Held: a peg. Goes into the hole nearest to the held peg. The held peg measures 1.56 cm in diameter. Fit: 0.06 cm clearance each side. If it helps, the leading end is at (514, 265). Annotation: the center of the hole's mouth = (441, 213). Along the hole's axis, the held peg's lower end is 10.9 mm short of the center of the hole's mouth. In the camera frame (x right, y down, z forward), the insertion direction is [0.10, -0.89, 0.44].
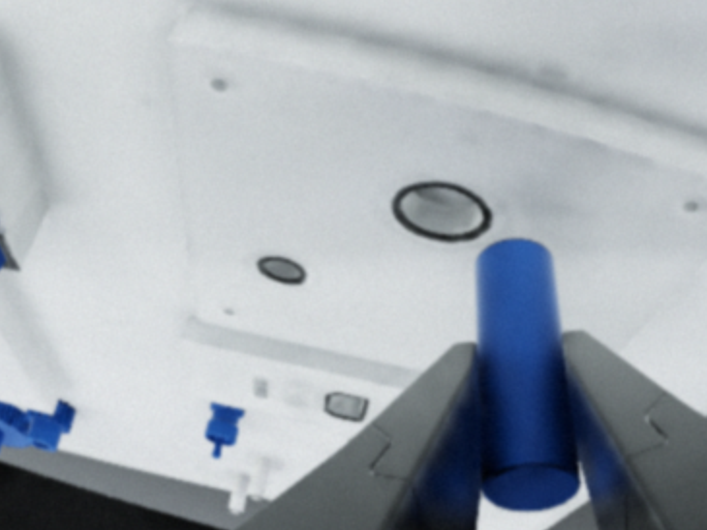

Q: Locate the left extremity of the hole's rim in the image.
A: (399, 206)
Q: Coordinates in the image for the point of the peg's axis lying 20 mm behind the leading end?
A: (520, 346)
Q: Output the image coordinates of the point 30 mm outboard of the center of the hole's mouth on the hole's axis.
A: (415, 344)
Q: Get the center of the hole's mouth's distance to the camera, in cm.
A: 16.6 cm
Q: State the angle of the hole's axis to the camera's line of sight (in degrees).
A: 55°
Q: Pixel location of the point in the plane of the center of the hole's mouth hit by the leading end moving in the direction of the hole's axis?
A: (520, 220)
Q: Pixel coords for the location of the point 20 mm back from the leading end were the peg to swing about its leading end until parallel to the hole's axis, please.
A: (502, 357)
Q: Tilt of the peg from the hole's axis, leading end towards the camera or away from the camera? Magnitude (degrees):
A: Away, 13°
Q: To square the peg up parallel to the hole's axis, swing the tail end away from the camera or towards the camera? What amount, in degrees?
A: Away, 13°
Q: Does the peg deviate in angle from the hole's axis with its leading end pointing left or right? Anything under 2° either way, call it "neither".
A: Left
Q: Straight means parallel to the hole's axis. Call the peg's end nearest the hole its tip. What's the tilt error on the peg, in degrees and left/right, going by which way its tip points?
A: 8° left
